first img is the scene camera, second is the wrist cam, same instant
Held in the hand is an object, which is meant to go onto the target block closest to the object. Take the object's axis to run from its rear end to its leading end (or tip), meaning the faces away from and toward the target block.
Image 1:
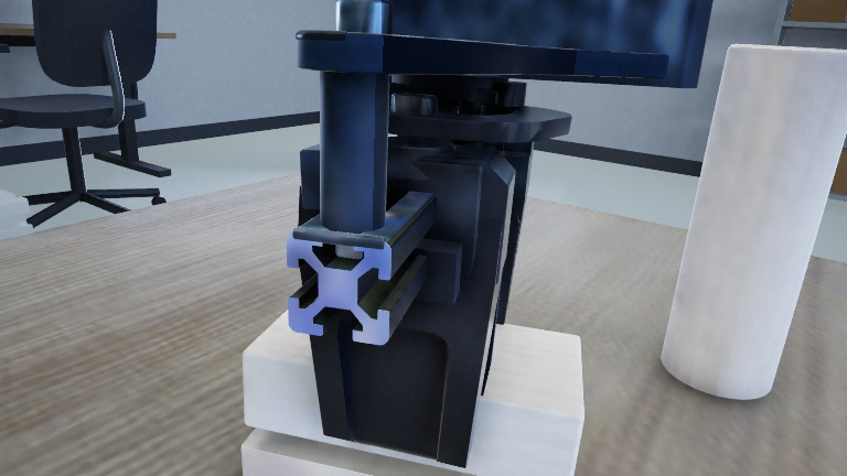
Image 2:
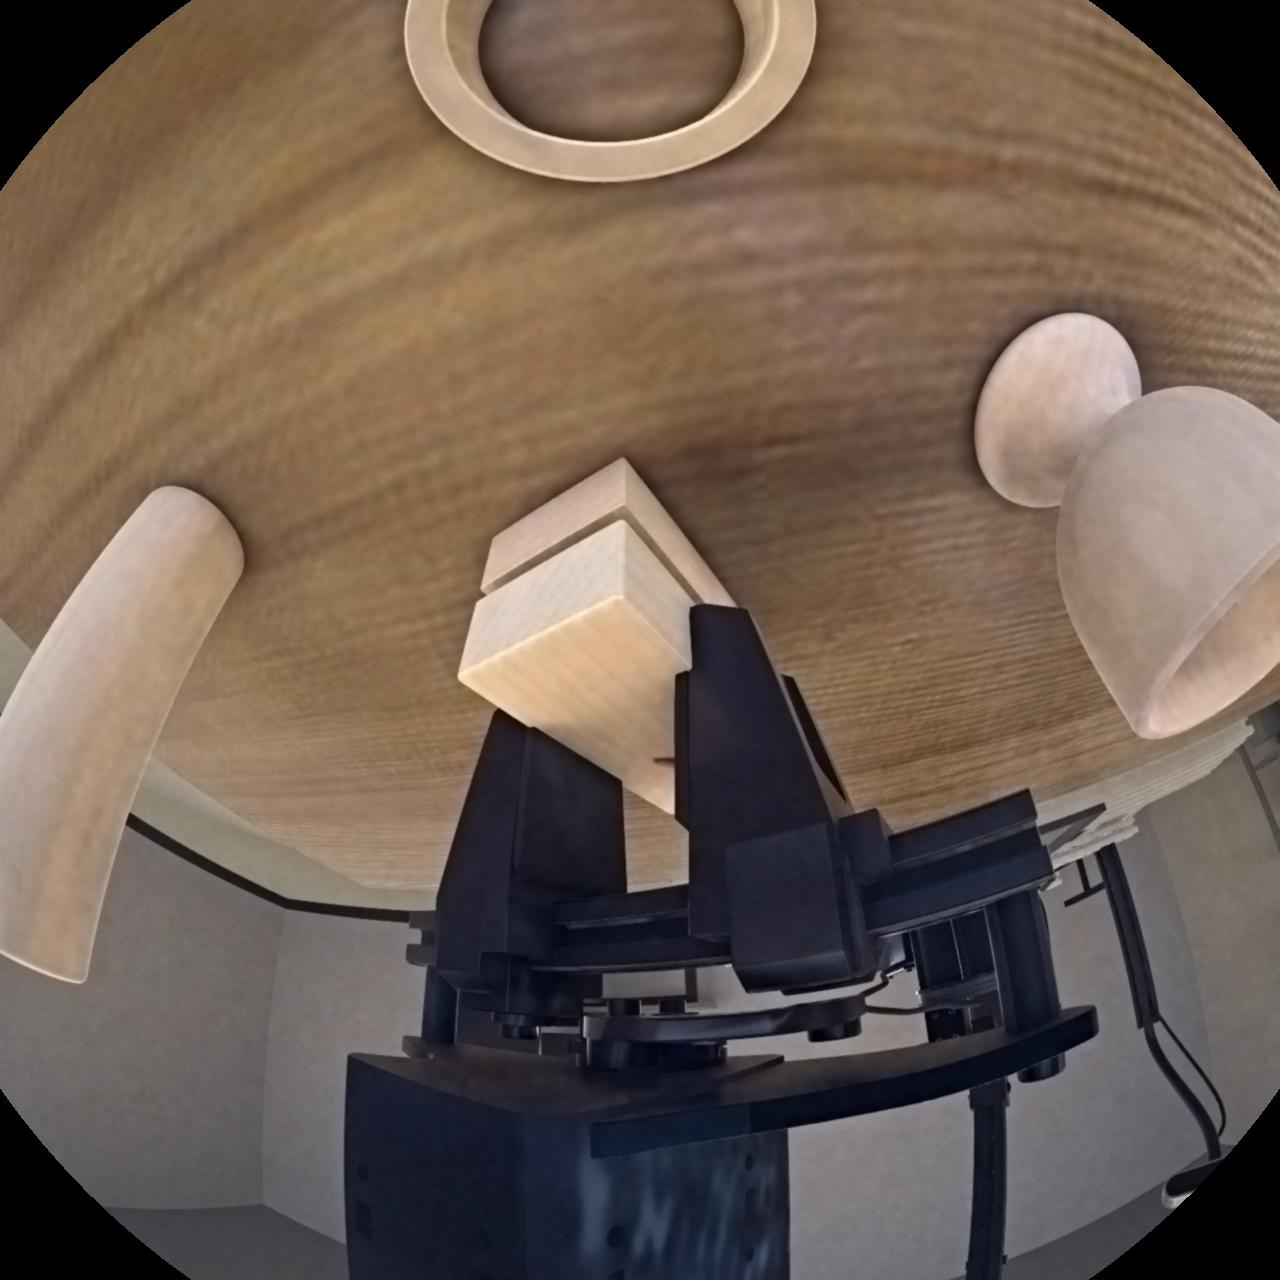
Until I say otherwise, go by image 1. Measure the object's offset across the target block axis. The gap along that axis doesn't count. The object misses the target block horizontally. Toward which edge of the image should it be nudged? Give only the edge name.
left

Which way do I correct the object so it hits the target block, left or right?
left

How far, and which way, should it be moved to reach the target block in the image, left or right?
1.1 mm left

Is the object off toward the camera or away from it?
toward

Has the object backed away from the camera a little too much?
No

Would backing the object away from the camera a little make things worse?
No
